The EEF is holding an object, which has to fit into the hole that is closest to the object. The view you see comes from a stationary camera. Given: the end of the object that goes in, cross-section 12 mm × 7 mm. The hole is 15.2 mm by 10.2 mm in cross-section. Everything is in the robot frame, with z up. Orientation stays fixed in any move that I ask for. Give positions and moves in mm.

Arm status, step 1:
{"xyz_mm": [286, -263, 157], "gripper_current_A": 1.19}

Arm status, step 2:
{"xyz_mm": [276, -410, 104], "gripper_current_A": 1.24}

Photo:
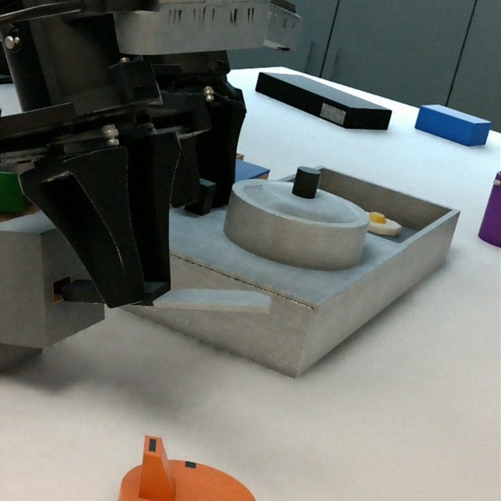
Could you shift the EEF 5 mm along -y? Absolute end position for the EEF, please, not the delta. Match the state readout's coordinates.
[276, -415, 104]
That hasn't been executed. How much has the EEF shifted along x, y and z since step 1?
[-10, -147, -53]
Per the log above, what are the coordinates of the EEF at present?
[276, -410, 104]
